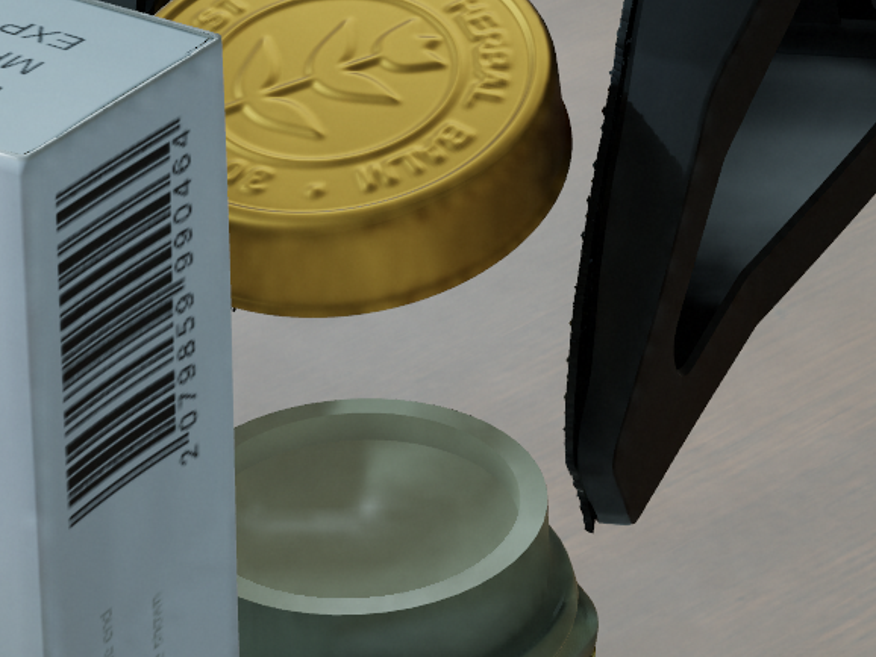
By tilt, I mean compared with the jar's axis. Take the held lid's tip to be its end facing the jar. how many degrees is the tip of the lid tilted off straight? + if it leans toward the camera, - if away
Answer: -11°

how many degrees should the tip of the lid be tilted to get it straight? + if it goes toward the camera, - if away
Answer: +11°

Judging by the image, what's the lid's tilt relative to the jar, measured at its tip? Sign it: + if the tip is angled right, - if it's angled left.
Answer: 5°

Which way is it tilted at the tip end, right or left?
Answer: right

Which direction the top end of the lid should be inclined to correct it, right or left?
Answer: It should be inclined to the right.

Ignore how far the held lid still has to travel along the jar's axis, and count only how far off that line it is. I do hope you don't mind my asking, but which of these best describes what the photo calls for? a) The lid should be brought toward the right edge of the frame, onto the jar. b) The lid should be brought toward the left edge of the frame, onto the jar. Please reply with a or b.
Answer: b

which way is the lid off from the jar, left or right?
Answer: right

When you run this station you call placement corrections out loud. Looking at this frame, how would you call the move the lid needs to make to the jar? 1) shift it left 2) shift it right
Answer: 1
